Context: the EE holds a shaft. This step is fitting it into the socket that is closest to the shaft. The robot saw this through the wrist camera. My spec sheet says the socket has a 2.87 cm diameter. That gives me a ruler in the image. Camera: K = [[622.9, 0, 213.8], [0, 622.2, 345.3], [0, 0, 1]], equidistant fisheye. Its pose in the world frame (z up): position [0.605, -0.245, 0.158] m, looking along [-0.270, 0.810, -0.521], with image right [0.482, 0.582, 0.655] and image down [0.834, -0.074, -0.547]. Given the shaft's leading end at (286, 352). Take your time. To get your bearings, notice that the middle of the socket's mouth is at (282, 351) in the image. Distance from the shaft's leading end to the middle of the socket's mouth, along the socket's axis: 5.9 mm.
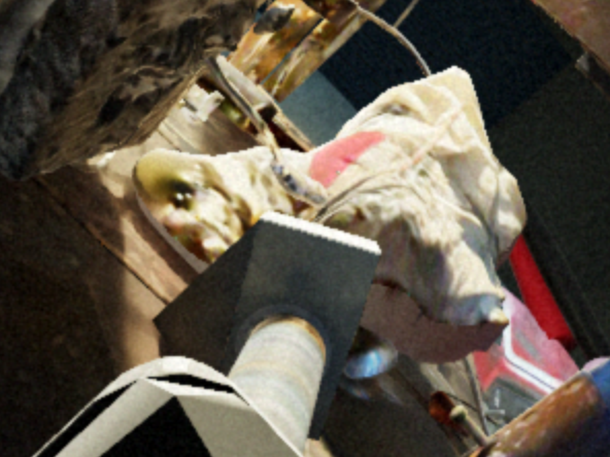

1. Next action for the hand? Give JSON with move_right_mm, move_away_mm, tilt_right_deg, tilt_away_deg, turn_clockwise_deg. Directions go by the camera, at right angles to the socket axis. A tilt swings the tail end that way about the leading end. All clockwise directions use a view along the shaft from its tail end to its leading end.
{"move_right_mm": -1.3, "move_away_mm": 1.7, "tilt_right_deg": 2, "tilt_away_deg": -3, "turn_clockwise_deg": 0}
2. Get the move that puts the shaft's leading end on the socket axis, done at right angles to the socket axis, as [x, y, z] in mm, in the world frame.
[0.0, -0.5, -2.1]
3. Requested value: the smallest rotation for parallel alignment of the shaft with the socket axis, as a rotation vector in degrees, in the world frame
[-3, -2, 0]
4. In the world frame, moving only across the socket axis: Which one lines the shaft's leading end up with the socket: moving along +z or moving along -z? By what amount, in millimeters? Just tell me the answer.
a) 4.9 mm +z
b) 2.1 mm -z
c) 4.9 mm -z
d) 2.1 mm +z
b
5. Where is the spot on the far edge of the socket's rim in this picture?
(272, 386)
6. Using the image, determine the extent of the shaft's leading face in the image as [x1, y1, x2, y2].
[247, 314, 325, 389]
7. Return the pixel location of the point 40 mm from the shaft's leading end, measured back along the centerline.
(268, 399)
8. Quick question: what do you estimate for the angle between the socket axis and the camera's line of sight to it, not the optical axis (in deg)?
18 deg
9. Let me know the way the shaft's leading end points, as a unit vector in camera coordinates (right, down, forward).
[0.24, -0.33, 0.91]
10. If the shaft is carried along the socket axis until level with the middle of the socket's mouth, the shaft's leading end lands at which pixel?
(287, 347)
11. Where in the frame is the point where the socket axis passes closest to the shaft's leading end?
(281, 356)
